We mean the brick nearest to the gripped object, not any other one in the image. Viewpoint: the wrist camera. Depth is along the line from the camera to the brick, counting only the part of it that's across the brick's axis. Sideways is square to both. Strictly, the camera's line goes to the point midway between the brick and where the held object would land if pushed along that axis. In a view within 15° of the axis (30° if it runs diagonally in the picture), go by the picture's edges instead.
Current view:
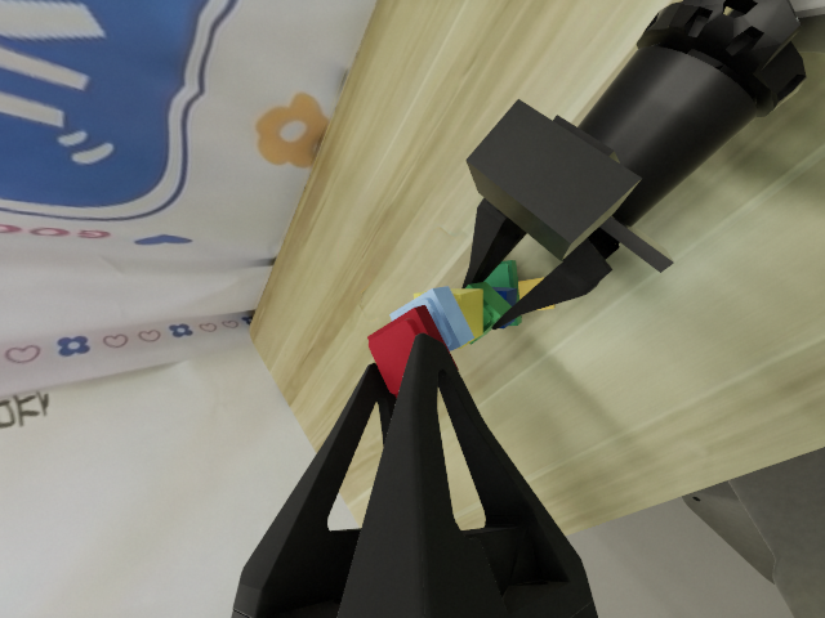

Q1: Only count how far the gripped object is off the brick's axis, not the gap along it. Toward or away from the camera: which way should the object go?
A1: Away from the camera
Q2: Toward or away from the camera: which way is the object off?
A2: Toward the camera
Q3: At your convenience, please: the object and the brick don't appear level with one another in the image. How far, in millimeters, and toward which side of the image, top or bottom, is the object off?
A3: Toward the bottom, 7.9 mm
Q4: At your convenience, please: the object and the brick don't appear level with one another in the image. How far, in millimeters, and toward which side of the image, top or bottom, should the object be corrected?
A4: Toward the top, 7.9 mm
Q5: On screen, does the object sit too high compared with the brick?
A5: No
